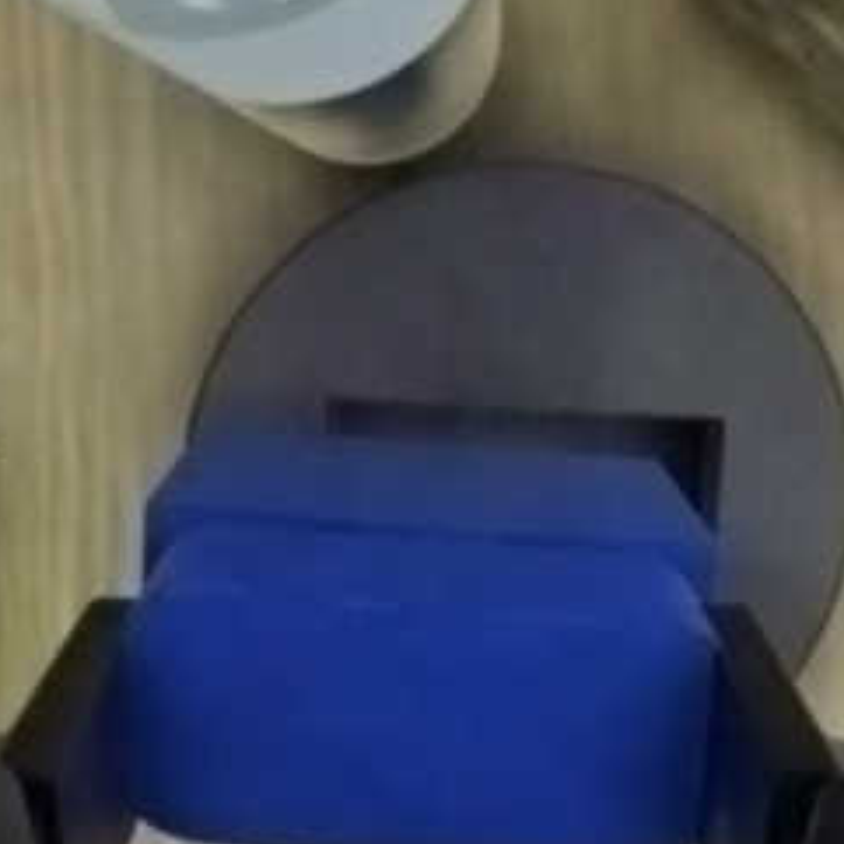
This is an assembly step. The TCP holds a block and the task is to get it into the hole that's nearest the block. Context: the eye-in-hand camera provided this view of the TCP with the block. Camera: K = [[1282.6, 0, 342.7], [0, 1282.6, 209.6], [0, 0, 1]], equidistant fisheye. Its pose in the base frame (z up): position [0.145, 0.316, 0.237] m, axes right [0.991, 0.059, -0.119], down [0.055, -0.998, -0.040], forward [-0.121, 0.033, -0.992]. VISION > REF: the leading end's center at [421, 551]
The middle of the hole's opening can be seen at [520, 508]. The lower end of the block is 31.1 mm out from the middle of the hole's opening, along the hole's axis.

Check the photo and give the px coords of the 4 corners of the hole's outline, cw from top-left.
[327, 395], [726, 418], [707, 614], [316, 590]
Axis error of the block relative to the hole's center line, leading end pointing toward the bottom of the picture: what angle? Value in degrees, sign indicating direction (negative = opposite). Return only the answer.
-5
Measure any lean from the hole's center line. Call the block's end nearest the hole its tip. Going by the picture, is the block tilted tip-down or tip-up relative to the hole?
tip-up
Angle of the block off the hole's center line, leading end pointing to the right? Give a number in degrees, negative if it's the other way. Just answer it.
-4
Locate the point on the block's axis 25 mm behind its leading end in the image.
[422, 617]
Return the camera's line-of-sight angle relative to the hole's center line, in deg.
11
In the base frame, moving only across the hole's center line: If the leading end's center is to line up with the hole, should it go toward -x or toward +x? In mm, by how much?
14.0 mm +x
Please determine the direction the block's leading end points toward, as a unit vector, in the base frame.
[-0.07, 0.09, -0.99]
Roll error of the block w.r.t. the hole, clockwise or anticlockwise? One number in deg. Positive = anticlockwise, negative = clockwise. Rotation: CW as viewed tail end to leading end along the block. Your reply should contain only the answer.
-1
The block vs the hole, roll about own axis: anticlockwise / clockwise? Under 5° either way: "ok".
ok
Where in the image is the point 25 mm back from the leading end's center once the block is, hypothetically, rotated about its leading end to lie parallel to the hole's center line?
[408, 598]
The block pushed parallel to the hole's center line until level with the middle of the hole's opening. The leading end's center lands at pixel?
[433, 508]
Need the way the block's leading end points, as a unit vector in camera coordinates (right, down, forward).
[0.06, -0.06, 1.00]
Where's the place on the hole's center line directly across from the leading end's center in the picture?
[524, 551]
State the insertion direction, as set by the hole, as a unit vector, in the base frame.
[0.00, 0.00, -1.00]
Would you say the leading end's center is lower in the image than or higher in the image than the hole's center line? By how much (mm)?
0.2 mm lower
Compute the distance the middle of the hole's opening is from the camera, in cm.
20.8 cm
